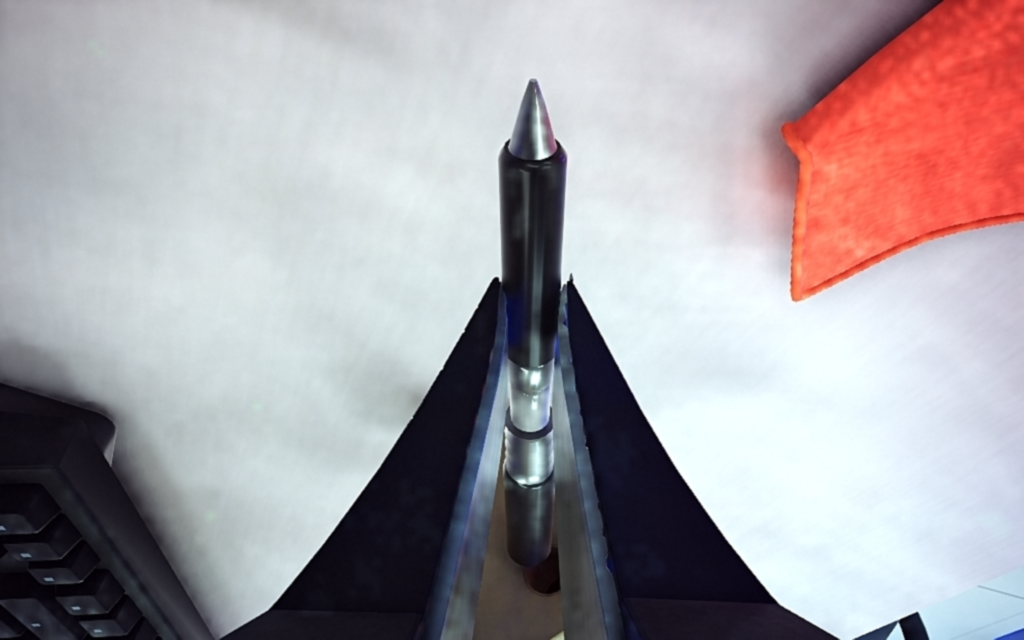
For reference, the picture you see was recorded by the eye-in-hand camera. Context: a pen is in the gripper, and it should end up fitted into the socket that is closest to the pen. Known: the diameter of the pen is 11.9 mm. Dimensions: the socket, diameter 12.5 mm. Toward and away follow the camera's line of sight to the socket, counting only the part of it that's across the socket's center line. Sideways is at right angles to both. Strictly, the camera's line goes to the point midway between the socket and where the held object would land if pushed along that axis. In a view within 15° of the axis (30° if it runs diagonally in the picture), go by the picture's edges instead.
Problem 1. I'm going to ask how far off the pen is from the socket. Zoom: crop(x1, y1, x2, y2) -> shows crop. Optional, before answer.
crop(420, 450, 610, 640)
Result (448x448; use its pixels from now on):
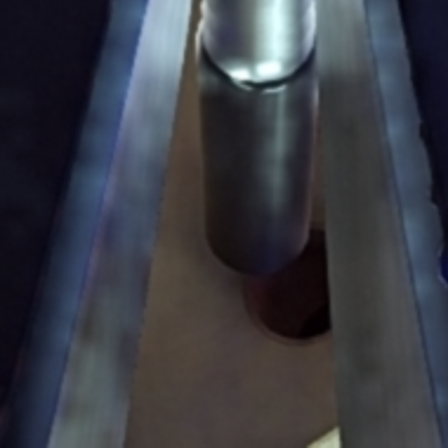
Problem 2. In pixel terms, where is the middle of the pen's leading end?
[256, 229]
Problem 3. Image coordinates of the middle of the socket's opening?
[303, 282]
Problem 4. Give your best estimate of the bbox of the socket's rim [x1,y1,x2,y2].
[249, 228, 358, 338]
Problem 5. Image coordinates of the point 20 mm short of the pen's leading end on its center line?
[257, 139]
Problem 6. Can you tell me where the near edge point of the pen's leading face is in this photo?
[281, 274]
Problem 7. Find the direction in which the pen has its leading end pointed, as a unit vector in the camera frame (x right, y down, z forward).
[0.01, 0.71, 0.71]
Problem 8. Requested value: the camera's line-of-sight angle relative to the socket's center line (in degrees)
28
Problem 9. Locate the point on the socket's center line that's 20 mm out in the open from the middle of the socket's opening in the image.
[253, 198]
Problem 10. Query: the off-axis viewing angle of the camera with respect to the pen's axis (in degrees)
26
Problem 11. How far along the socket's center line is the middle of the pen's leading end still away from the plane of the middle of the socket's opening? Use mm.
1.6 mm
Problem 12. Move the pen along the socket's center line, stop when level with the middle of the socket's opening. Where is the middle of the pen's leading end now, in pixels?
[260, 235]
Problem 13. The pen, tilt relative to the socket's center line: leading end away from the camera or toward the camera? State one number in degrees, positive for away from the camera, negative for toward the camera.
8
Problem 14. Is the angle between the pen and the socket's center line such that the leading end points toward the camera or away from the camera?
away
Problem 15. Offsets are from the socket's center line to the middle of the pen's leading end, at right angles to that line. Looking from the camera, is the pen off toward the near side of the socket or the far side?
Far side
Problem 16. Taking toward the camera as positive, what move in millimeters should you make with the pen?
7.7 mm
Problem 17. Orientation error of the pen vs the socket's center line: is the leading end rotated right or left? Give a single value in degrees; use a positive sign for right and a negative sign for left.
-14
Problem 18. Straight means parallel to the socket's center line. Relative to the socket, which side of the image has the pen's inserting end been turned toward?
Left
